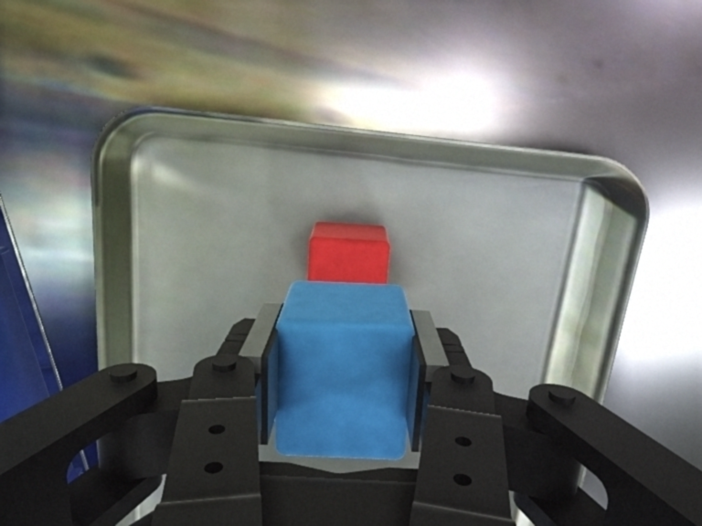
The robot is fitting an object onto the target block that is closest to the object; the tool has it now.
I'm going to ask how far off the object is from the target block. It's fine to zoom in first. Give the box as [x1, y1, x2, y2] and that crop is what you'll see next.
[120, 176, 470, 526]
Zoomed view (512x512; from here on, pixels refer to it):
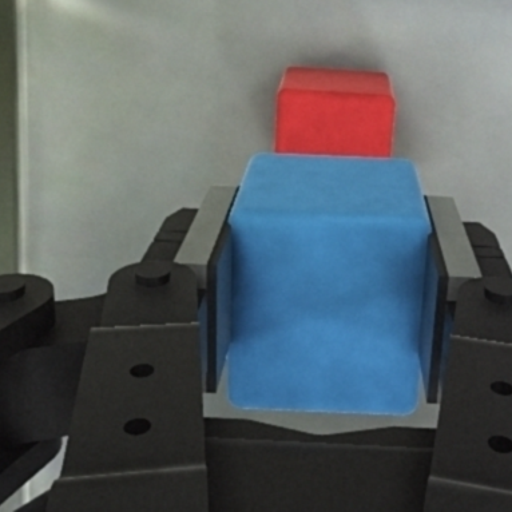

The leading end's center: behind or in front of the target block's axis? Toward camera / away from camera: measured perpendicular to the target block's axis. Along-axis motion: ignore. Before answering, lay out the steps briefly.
Leading end at (329, 237), target block at (332, 157)
Gap along the axis ≈ 75.4 mm
Pushed straight on, it lands at (333, 134)
Its miss has a component of 22.7 px toward the viewer
Scale that way ≈ 3.12 px/mm
Offset = 22.7 / 3.12 = 7.3 mm
Final answer: In front

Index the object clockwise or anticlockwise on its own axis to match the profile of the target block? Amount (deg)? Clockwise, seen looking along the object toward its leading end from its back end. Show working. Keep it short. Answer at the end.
Across its leading end, its midline runs from (250, 234) to (409, 240)
Matched to the target block, that would run from (250, 232) to (408, 242)
So it's rolled about 2° anticlockwise
Final answer: 2° clockwise

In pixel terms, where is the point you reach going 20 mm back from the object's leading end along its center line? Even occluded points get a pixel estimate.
(327, 281)

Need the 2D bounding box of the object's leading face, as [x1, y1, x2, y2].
[249, 150, 414, 319]

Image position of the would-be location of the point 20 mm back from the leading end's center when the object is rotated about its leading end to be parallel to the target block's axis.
(328, 281)
